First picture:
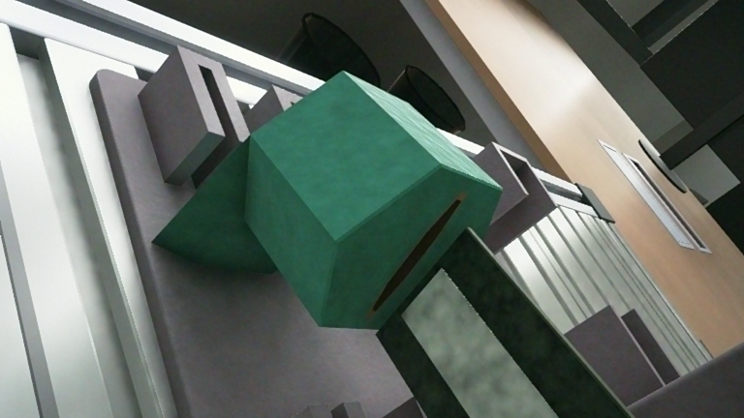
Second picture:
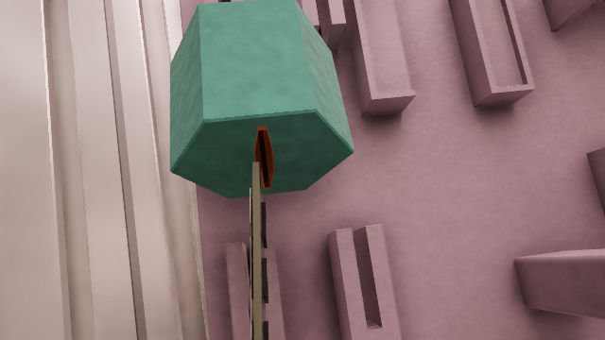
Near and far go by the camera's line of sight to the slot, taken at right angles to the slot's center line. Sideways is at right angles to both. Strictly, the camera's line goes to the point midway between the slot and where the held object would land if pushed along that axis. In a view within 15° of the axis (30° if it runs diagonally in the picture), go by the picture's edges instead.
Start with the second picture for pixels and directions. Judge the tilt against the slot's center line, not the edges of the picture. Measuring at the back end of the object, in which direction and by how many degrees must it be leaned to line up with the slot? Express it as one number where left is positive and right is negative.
-4.9°

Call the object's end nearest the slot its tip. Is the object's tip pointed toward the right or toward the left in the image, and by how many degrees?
Toward the right, 4.9°

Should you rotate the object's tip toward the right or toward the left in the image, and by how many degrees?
Toward the left, 4.9°

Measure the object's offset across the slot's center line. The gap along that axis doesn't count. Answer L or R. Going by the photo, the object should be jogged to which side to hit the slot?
R

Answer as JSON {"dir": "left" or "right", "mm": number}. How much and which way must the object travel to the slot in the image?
{"dir": "right", "mm": 2}

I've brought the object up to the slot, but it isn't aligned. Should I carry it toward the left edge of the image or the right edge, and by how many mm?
The right edge, 2 mm

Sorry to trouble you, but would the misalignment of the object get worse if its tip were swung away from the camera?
No

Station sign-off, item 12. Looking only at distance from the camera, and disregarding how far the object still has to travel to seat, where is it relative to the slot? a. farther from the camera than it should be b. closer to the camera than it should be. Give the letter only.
a
